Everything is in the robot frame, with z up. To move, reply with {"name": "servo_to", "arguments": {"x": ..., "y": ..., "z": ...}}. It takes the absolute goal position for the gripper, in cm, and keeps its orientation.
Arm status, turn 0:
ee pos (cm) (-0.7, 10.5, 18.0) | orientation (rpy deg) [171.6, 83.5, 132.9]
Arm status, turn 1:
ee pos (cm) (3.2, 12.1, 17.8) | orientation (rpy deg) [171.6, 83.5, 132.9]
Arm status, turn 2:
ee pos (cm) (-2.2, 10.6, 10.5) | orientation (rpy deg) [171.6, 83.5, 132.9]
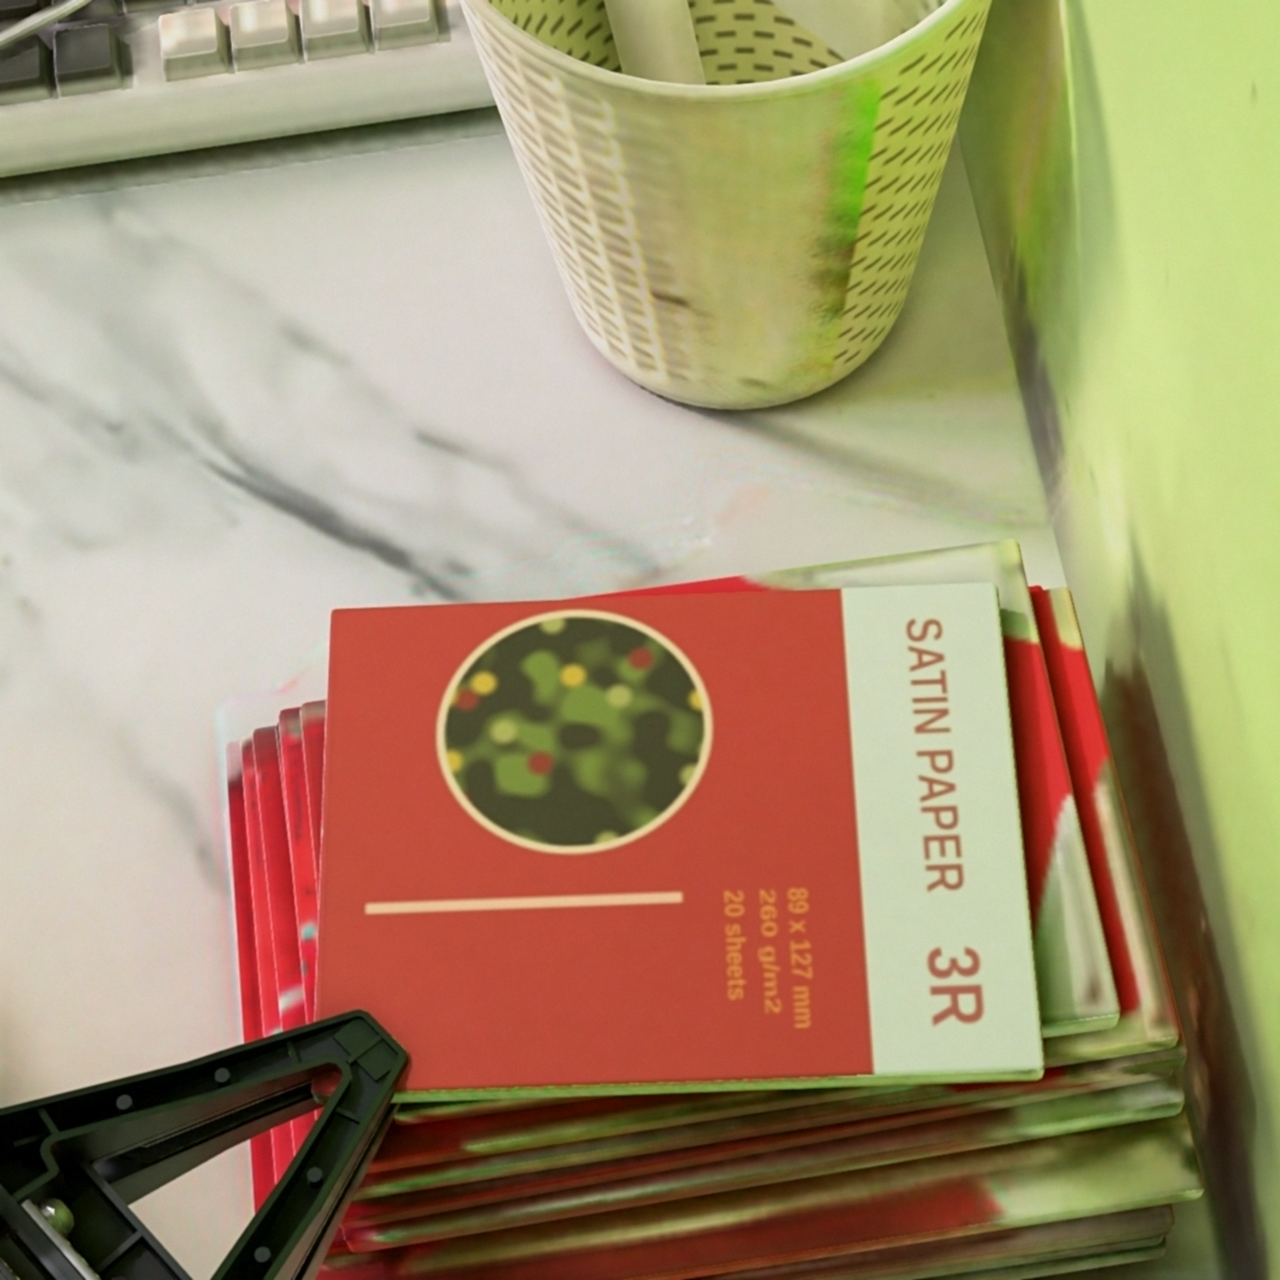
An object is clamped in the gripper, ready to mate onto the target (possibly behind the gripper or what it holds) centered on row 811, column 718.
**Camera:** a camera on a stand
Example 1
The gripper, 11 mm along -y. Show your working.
Now at (-2.2, 10.6, 10.5)
Move by (0.0, -1.1, 0.0)
x: -2.2 + 0.0 = -2.2
y: 10.6 - 1.1 = 9.5
z: 10.5 + 0.0 = 10.5
Answer: {"name": "servo_to", "arguments": {"x": -2.2, "y": 9.5, "z": 10.5}}
